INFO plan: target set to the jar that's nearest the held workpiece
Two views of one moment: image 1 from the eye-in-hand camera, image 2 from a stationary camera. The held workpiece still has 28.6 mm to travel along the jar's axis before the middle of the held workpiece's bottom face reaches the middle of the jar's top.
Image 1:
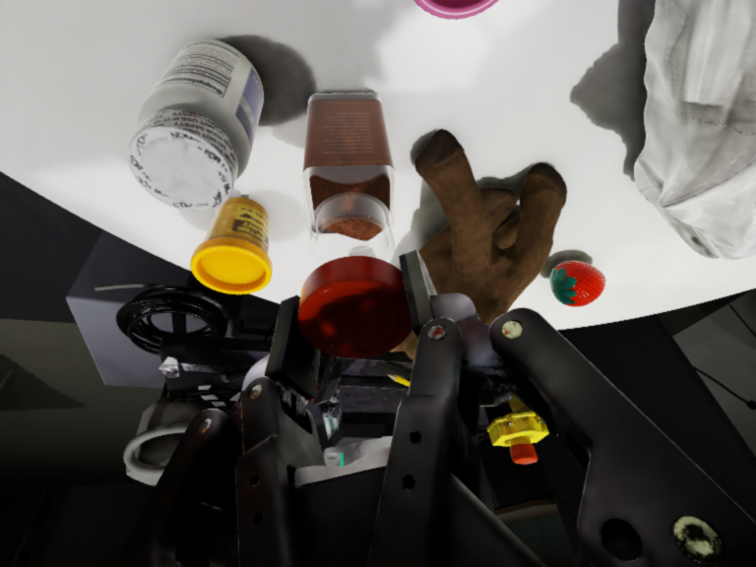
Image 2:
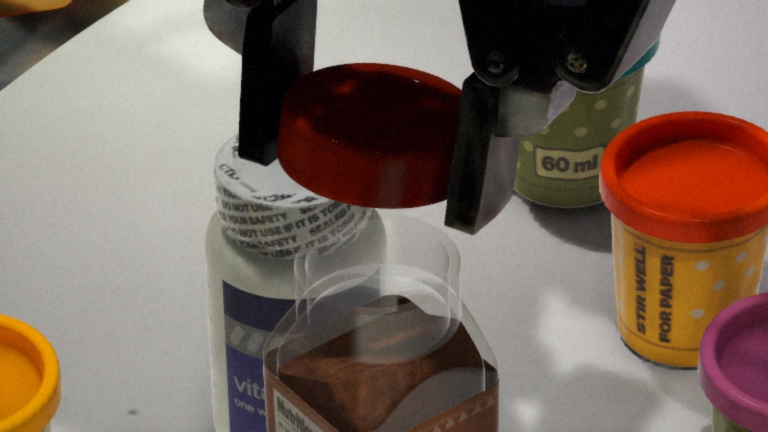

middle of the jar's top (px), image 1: [352, 247]
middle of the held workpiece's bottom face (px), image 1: [357, 298]
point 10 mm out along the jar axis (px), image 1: [353, 264]
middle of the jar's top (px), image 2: [377, 261]
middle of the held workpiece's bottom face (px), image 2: [376, 160]
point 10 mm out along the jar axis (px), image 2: [376, 226]
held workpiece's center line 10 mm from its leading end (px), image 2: [380, 121]
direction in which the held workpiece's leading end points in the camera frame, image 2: [-0.09, 0.87, 0.49]
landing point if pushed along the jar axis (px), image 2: [379, 262]
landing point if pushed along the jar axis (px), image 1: [353, 247]

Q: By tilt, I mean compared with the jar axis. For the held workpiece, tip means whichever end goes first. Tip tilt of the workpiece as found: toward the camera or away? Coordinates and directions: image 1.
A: As found, the tip is tilted 10° away from the camera.

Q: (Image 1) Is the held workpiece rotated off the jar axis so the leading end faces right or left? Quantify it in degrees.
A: right, 2 degrees

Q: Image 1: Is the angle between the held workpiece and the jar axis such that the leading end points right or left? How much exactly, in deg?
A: right, 2 degrees

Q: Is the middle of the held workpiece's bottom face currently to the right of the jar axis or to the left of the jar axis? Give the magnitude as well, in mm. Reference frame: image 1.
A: right, 0.4 mm

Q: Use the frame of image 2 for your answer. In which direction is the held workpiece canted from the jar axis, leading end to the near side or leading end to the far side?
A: near side

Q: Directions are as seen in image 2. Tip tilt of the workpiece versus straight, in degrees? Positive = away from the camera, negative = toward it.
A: -7°
